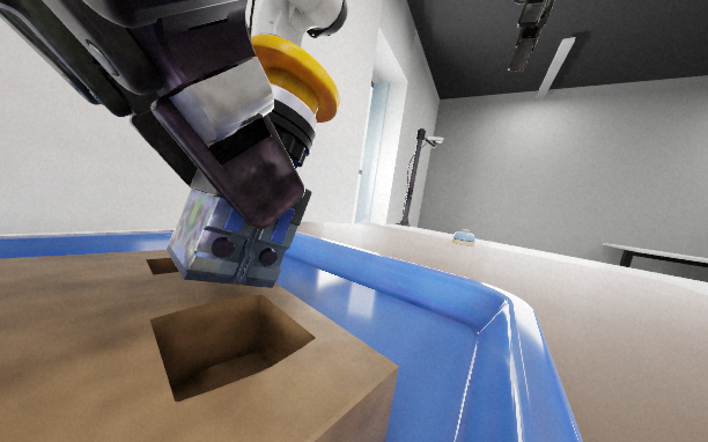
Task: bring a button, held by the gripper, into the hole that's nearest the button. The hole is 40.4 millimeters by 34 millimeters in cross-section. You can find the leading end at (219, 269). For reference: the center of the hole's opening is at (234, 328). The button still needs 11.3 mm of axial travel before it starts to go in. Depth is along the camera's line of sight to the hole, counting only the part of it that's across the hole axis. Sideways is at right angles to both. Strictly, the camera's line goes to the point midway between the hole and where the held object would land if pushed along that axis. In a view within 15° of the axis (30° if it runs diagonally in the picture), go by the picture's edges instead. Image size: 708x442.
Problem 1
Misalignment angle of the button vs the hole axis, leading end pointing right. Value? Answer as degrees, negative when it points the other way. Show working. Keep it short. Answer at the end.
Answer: Leading end at (219, 269)
50 mm back along its center line: (269, 144)
If it were straight, that would be at (228, 126)
The difference has a component of 44.0 px right
At about 3.16 px/mm, that's 44.0 / 3.16 = 13.9 mm
Its top leans asin(13.9 / 50) = 16° that way, so its leading end points left
Answer: -16
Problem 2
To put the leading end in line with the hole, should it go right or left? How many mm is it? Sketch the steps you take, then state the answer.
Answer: Leading end at (219, 269), hole at (234, 328)
Gap along the axis ≈ 11.3 mm
Pushed straight in, it lands at (218, 298)
Its miss has a component of 18.2 px left
Scale that way ≈ 3.45 px/mm
Offset = 18.2 / 3.45 = 5.3 mm
Answer: Right, 5.3 mm
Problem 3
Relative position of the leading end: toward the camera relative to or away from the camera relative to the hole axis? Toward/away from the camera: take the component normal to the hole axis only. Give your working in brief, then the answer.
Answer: Leading end at (219, 269), hole at (234, 328)
Gap along the axis ≈ 11.3 mm
Pushed straight in, it lands at (218, 298)
Its miss has a component of 31.9 px away from the camera
Scale that way ≈ 1.48 px/mm
Offset = 31.9 / 1.48 = 21.6 mm
Answer: Away
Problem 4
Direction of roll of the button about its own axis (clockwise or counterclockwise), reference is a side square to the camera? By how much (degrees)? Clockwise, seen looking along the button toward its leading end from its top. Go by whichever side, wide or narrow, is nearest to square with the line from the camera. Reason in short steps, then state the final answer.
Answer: Across its leading end, its midline runs from (173, 262) to (255, 274)
Square to the camera, that would run from (174, 258) to (258, 278)
So it's rolled about 22° counterclockwise
Answer: Counterclockwise, 22 deg
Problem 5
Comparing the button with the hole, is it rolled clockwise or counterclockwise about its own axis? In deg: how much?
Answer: Clockwise, 1 deg
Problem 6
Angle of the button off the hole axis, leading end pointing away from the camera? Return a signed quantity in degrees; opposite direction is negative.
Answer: -4
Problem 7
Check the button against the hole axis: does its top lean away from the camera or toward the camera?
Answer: Away
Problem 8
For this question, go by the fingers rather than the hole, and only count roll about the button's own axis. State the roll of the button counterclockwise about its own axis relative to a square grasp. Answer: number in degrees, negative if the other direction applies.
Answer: -3
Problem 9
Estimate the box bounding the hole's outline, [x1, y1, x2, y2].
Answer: [148, 292, 321, 412]
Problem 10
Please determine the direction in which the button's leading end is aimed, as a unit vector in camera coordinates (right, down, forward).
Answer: [-0.34, 0.94, -0.07]
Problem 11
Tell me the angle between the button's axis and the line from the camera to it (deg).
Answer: 75 deg
